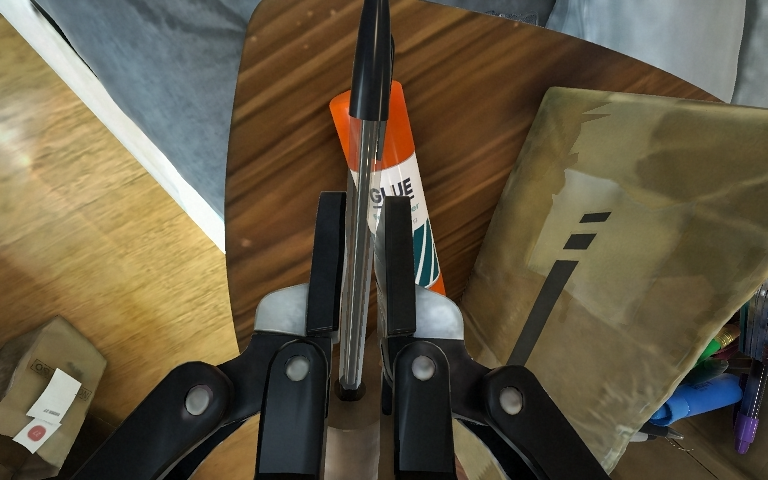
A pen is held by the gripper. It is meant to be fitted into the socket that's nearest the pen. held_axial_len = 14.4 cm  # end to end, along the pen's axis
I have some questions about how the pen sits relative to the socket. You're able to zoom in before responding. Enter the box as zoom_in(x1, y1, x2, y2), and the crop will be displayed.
zoom_in(290, 330, 410, 450)
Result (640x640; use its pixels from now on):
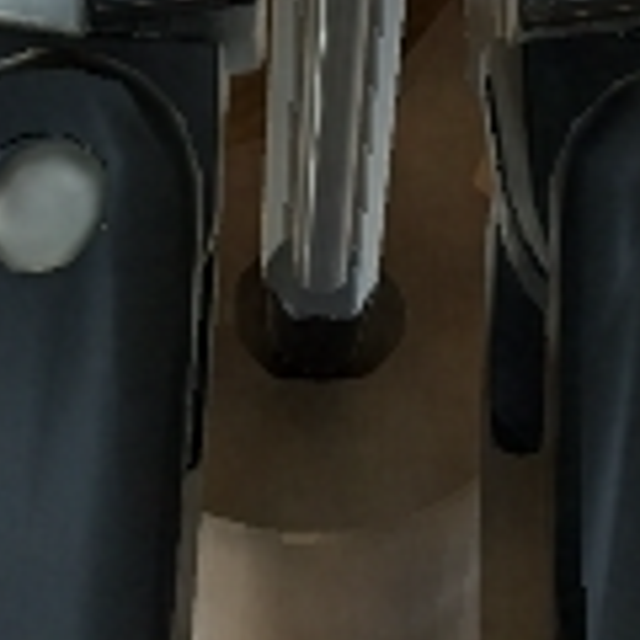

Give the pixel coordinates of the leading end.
(314, 342)

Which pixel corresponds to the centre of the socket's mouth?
(316, 311)

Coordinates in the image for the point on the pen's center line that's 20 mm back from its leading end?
(326, 183)

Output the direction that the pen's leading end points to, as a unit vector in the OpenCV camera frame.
[-0.10, 0.83, 0.55]

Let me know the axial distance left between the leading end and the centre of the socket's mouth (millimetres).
1

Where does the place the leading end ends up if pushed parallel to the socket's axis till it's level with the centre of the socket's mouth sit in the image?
(314, 352)

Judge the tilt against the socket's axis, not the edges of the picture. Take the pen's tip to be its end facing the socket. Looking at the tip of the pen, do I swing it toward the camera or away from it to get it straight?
Toward

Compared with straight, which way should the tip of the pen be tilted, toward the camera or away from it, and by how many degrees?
Toward the camera, 6.8°

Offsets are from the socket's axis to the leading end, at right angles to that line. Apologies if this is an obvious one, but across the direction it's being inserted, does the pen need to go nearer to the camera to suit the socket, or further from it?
further

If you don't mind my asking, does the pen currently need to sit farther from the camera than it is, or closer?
farther
